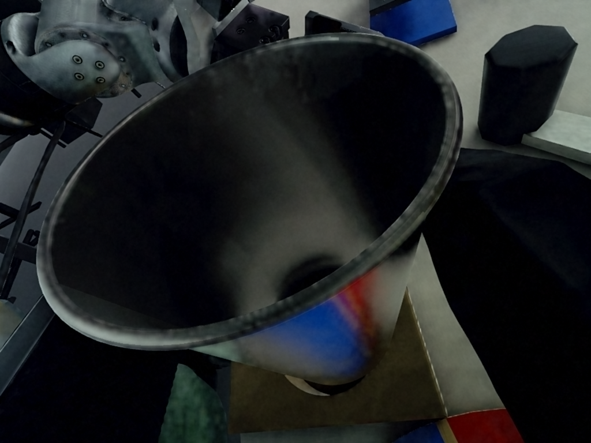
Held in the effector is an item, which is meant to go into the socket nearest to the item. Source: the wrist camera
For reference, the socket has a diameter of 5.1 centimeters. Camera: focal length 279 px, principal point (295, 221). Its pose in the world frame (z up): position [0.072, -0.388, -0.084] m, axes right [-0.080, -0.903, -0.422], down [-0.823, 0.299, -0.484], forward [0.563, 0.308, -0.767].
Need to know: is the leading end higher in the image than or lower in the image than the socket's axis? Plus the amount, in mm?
Higher, 5.5 mm
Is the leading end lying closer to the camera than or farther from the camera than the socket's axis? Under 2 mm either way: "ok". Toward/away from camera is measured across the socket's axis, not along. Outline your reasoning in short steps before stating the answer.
Leading end at (330, 316), socket at (321, 328)
Gap along the axis ≈ 20.8 mm
Pushed straight in, it lands at (346, 327)
Its miss has a component of 21.8 px closer to the camera
Scale that way ≈ 2.24 px/mm
Offset = 21.8 / 2.24 = 9.7 mm
=> Closer
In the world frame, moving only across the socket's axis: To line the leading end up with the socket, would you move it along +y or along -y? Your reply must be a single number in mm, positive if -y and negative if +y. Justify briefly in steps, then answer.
Move down in the image ≈ 5.5 mm, along [-0.78, 0.62, 0.00]
Move farther from the camera ≈ 9.7 mm, along [0.62, 0.78, 0.00]
y: 5.5 × 0.62 + 9.7 × 0.78 = 11.0 mm
=> -11.0
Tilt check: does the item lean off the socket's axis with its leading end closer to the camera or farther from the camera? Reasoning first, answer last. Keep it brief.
Leading end at (330, 316)
50 mm back along its center line: (291, 245)
If it were straight, that would be at (260, 269)
The difference has a component of 11.7 px closer to the camera
At about 3.39 px/mm, that's 11.7 / 3.39 = 3.5 mm
Its rear end leans asin(3.5 / 50) = 4° that way, so its leading end points farther from the camera
=> Farther
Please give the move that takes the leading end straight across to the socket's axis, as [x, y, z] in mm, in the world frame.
[1.8, 11.0, 0.0]
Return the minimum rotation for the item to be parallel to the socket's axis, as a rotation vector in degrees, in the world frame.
[-9, -5, 0]
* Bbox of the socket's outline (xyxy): [271, 273, 380, 395]
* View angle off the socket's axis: 23°
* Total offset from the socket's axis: 11.1 mm
